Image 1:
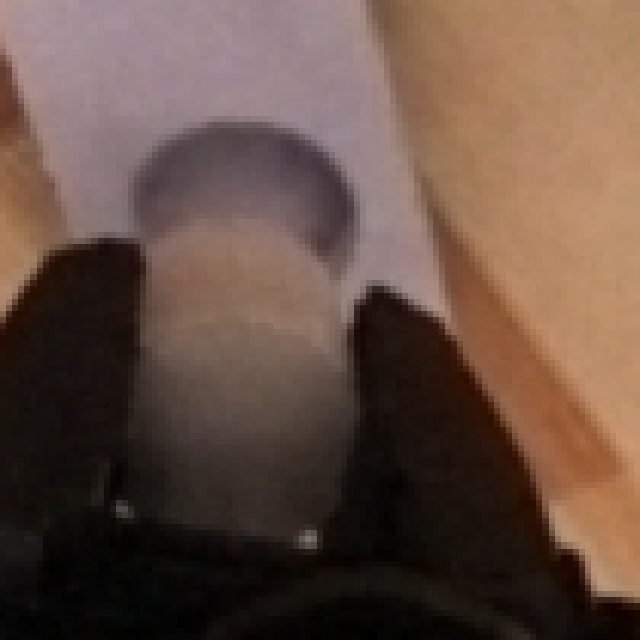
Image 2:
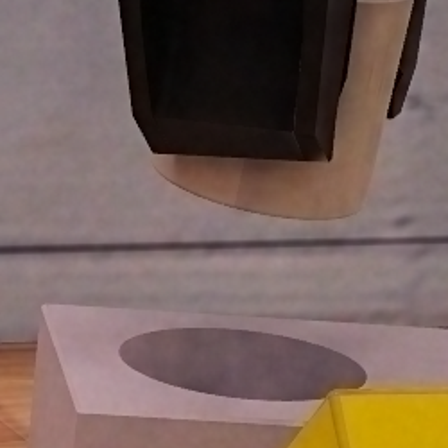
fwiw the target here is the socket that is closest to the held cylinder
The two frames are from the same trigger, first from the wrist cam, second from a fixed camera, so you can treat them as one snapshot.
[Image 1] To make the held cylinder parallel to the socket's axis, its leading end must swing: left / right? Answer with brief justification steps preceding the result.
Leading end at (228, 322)
20 mm back along its center line: (229, 399)
If it were straight, that would be at (221, 415)
The difference has a component of 7.2 px right
At about 9.01 px/mm, that's 7.2 / 9.01 = 0.8 mm
Its back end leans asin(0.8 / 20) = 2° that way, so its leading end points left
So: right

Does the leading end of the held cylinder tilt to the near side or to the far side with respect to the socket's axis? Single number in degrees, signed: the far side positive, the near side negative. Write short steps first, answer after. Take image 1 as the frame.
Leading end at (228, 322)
20 mm back along its center line: (229, 399)
If it were straight, that would be at (221, 415)
The difference has a component of 16.7 px to the near side
At about 7.48 px/mm, that's 16.7 / 7.48 = 2.2 mm
Its back end leans asin(2.2 / 20) = 6° that way, so its leading end points to the far side
So: 6

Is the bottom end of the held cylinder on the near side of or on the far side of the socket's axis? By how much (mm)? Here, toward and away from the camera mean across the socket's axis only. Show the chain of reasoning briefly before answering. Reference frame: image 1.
Image 1: leading end at (228, 322), socket at (239, 227)
Image 2: leading end at (257, 182), socket at (242, 363)
Let g be the gap along the axis, d the offset away from image 1's camera, and s the offset to the right in image 1
s ≈ -0.6 mm
In image 1 it looks 11.9 mm out along the axis: 0.46 g + 0.89 d = 11.9
In image 2 it looks 23.4 mm out along the axis: 0.96 g + 0.04 d - 0.27 s = 23.4
Solving: g = 24.2 mm, d = 0.9 mm
So: 0.9 mm to the far side
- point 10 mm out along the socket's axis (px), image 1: (237, 262)
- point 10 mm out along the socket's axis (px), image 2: (251, 289)
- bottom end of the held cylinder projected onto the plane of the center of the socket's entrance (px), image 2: (237, 361)
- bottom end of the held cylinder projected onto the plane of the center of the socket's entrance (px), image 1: (234, 232)
